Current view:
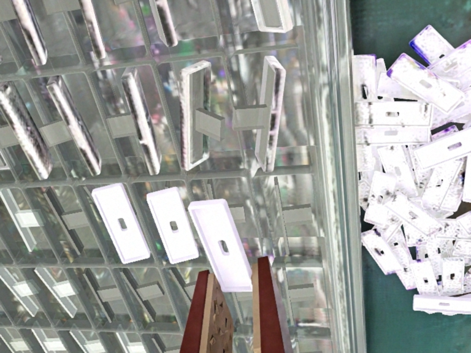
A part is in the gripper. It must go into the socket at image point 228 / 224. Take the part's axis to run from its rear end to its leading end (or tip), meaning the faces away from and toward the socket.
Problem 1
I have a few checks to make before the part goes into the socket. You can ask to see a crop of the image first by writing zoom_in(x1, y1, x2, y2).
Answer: zoom_in(130, 70, 390, 330)
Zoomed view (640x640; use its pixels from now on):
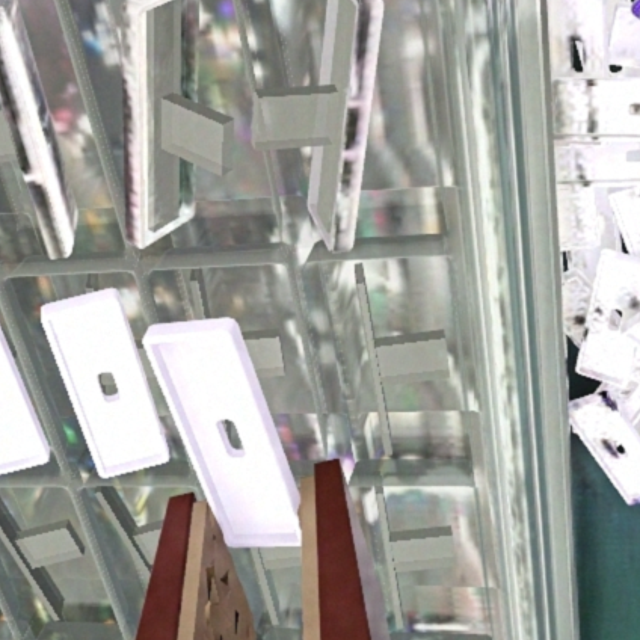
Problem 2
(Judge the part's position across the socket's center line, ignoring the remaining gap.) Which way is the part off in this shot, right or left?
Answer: It's off to the right.
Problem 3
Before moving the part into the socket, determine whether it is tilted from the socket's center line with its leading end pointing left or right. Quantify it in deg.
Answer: Right, 4 degrees
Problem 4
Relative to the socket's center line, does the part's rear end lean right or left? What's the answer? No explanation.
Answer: Left
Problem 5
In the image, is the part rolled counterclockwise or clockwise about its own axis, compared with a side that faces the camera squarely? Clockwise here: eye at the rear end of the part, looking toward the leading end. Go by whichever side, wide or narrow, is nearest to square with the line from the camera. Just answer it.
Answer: Counterclockwise
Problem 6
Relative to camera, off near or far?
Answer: Near
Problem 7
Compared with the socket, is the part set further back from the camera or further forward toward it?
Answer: Further forward
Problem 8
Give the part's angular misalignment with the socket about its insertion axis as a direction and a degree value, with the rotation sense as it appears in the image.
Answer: anticlockwise 6 deg
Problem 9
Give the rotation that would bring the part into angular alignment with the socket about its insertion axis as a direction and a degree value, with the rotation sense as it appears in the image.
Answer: clockwise 6 deg
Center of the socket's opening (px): (241, 379)
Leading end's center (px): (234, 430)
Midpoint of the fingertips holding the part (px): (276, 549)
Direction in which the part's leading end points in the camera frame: [0.25, -0.55, 0.80]
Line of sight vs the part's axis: 45 degrees
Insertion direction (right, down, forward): [0.18, -0.57, 0.80]
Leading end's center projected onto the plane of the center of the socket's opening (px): (265, 322)
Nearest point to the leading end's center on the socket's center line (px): (208, 490)
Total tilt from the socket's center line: 4 degrees
